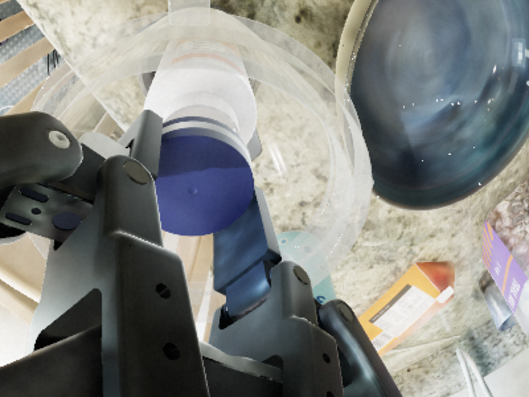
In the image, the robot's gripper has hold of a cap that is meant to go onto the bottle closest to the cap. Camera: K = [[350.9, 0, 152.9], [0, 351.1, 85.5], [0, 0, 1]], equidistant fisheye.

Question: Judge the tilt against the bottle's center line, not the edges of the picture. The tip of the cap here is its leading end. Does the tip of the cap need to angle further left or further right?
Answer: Further right
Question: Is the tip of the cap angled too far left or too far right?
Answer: Too far left
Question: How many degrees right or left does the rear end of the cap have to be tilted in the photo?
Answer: 2° left.
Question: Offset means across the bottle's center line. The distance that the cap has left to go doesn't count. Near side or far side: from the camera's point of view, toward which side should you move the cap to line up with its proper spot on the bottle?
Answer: Near side
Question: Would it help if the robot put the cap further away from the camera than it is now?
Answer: No
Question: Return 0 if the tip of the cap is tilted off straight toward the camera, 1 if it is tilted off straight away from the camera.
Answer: 1
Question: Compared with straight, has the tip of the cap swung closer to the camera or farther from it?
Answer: farther
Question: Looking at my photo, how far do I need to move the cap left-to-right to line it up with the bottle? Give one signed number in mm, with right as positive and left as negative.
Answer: +1.7 mm
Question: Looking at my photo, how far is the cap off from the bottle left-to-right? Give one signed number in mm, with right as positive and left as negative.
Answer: -1.7 mm
